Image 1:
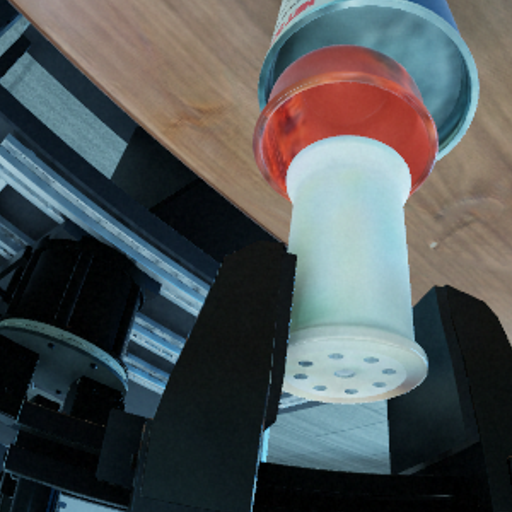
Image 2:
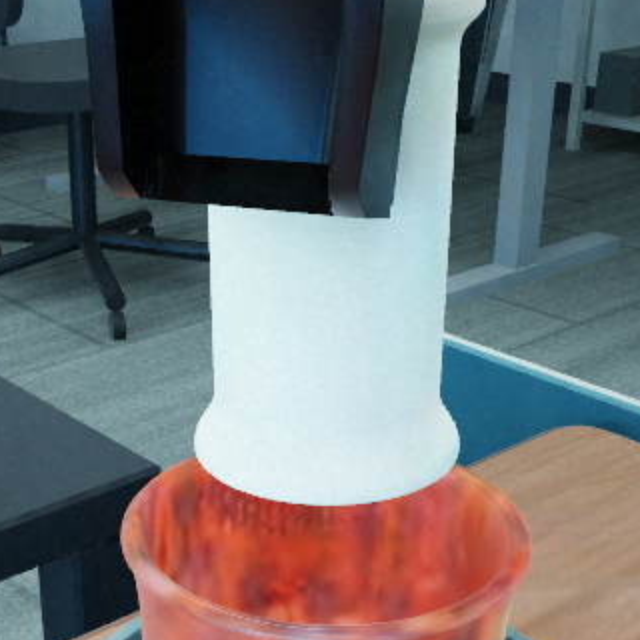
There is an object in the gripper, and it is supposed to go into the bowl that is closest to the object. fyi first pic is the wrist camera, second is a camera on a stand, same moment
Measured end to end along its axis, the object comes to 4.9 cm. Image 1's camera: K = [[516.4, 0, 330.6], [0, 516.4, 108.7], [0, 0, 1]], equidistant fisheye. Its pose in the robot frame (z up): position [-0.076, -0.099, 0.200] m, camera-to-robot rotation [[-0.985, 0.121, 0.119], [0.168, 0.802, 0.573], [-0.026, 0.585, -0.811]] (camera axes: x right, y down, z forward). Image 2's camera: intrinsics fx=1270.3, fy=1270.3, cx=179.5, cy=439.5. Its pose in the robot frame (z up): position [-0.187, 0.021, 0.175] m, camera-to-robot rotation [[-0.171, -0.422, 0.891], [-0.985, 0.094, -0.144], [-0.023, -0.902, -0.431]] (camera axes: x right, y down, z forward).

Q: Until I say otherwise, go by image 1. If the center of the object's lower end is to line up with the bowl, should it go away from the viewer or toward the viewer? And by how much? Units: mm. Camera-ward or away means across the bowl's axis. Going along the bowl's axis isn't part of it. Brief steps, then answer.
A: Image 1: leading end at (348, 182), bowl at (345, 154)
Image 2: leading end at (325, 445), bowl at (323, 519)
Let g be the gap along the axis, d the offset away from image 1's camera, and s the offset to the right in image 1
s ≈ 0.8 mm
In image 1 it looks 6.6 mm out along the axis: 0.65 g + 0.76 d = 6.6
In image 2 it looks 8.3 mm out along the axis: 0.87 g - 0.07 d - 0.48 s = 8.3
Solving: g = 10.0 mm, d = 0.1 mm
=> 0.1 mm toward
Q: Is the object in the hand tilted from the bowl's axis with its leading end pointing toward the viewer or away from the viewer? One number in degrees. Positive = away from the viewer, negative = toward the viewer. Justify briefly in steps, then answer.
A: Leading end at (348, 182)
30 mm back along its center line: (346, 288)
If it were straight, that would be at (348, 287)
The difference has a component of 1.3 px away from the viewer
At about 2.83 px/mm, that's 1.3 / 2.83 = 0.5 mm
Its tail end leans asin(0.5 / 30) = 1° that way, so its leading end points toward the viewer
=> -1
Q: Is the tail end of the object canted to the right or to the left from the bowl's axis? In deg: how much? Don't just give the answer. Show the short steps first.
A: Leading end at (348, 182)
30 mm back along its center line: (346, 288)
If it were straight, that would be at (348, 287)
The difference has a component of 1.4 px to the left
At about 5.11 px/mm, that's 1.4 / 5.11 = 0.3 mm
Its tail end leans asin(0.3 / 30) = 1° that way, so its leading end points to the right
=> 1° left
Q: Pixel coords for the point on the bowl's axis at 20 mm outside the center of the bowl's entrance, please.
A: (344, 213)
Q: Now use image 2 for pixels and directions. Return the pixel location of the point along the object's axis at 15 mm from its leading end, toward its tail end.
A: (326, 319)
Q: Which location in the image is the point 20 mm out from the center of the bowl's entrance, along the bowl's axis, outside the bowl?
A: (328, 359)
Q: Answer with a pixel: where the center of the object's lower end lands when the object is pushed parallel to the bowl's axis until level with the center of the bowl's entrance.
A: (323, 523)
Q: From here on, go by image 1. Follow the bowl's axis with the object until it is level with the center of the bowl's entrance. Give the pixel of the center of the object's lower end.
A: (348, 154)
